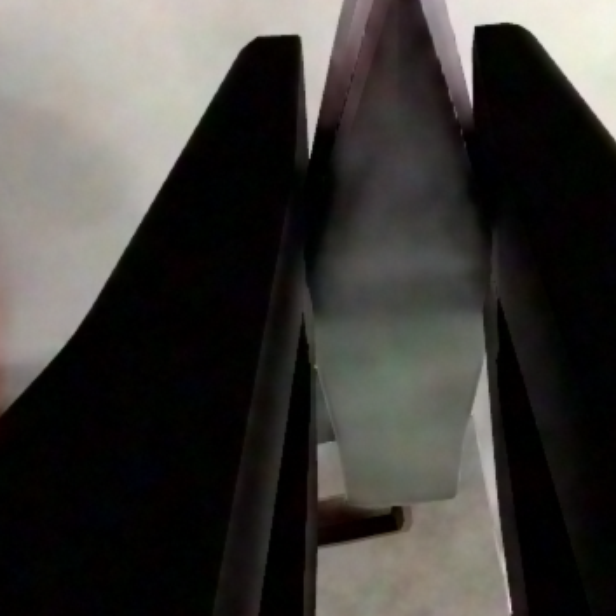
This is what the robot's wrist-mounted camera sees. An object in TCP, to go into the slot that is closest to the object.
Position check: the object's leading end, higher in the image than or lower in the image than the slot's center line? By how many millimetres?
1.7 mm lower

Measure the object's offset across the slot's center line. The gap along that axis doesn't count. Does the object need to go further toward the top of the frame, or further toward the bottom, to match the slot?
Further toward the top

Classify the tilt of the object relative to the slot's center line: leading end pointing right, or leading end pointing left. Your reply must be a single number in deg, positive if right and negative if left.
2

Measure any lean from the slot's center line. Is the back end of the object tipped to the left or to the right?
left

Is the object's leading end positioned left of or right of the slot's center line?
right

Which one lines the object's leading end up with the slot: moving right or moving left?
left

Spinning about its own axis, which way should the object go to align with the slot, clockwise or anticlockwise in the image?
It should go anticlockwise.

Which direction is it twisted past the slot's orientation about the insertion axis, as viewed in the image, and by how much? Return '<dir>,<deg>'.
clockwise,7

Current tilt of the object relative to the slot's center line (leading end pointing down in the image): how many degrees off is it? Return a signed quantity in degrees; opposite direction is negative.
0

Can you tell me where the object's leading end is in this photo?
(401, 492)

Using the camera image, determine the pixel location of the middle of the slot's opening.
(346, 518)

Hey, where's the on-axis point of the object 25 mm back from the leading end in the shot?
(401, 442)

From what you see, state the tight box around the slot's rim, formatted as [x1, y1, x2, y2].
[286, 486, 405, 551]

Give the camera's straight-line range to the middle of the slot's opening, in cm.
22.2 cm

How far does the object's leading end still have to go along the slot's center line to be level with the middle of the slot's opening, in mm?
Unclear from nearly end-on: probably 22 to 45 mm. A side view would settle it.

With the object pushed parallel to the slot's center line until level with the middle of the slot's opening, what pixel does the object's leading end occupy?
(394, 537)

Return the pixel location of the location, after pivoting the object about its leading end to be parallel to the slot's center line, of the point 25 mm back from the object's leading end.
(410, 441)

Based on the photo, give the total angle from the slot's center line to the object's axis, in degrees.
2

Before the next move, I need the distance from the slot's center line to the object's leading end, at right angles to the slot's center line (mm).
5.3
